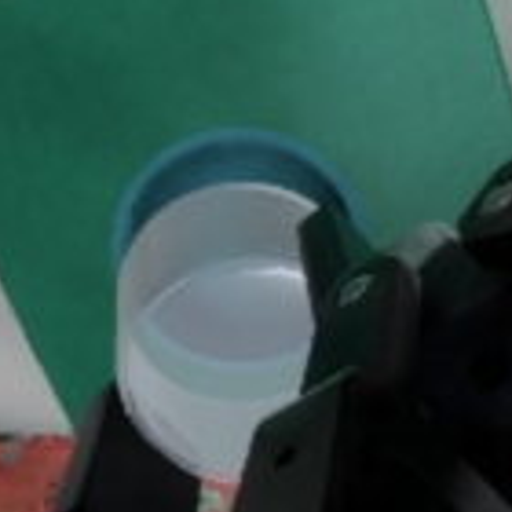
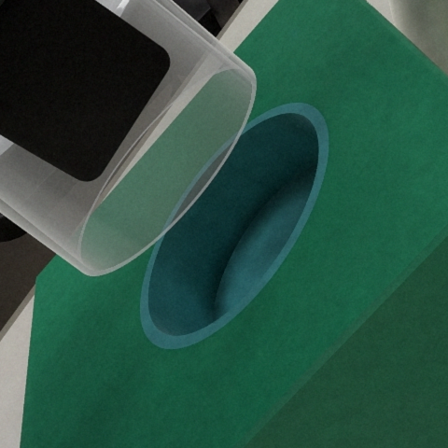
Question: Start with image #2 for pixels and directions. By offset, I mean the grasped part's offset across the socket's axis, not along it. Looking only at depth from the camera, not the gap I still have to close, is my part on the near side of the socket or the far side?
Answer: It's on the near side.
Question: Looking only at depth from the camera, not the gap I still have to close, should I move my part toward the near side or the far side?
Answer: Toward the far side.
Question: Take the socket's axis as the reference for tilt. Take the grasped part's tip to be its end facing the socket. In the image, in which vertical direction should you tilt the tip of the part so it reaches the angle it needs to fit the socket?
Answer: Up
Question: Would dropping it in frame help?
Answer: Yes
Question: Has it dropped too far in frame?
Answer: No
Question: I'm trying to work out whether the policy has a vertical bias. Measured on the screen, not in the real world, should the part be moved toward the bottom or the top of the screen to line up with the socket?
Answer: Bottom
